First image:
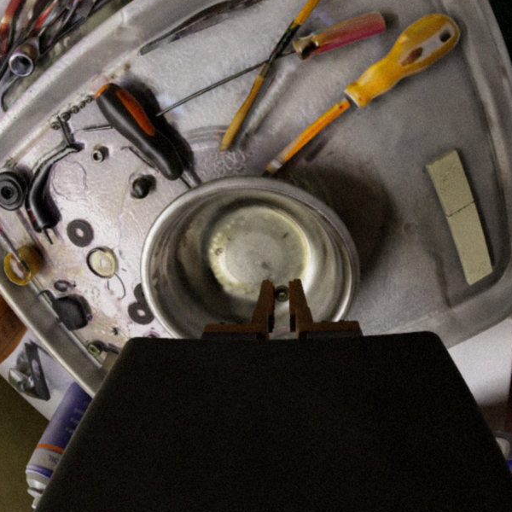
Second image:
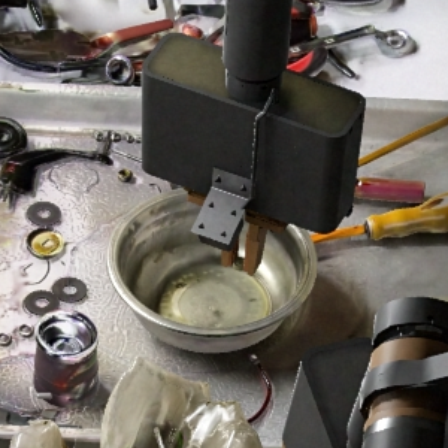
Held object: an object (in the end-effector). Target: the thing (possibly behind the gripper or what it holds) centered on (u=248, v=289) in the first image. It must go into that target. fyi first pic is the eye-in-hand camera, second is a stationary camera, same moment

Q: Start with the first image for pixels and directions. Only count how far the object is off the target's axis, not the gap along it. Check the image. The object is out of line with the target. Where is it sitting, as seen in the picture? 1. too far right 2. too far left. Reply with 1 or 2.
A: 1
